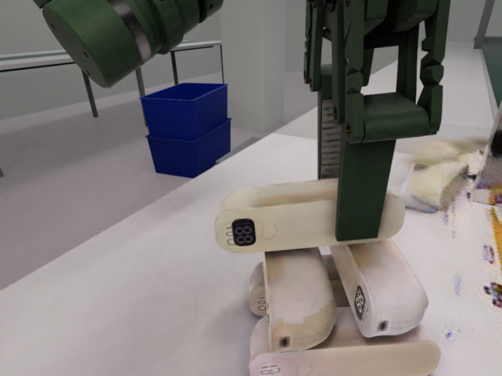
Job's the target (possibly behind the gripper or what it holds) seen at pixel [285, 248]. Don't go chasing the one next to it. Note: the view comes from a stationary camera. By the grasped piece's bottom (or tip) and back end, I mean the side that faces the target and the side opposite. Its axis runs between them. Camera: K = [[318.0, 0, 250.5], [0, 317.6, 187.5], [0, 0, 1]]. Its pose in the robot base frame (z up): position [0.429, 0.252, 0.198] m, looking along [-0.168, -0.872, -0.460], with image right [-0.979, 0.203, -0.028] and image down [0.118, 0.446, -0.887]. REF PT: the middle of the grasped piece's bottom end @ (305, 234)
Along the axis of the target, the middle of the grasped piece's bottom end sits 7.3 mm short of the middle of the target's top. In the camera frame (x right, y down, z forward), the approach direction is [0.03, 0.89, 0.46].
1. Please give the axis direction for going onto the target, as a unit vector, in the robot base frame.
[0.00, 0.00, -1.00]
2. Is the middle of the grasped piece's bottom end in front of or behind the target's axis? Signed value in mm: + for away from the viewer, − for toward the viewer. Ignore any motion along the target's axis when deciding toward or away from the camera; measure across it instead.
6
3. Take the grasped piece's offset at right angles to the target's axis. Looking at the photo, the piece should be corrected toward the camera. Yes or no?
Yes
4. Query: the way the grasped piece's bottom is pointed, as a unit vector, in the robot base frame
[-0.06, 0.01, -1.00]
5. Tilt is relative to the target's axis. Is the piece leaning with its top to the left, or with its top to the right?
Top to the left
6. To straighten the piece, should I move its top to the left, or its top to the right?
Top to the right
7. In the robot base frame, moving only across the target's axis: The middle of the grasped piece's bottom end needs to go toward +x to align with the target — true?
Yes
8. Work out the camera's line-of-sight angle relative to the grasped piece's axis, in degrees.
54
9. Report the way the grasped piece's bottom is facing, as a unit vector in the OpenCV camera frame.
[0.09, 0.88, 0.46]
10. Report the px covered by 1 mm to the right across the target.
1.5
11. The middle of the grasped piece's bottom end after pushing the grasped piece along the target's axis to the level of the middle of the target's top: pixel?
(304, 243)
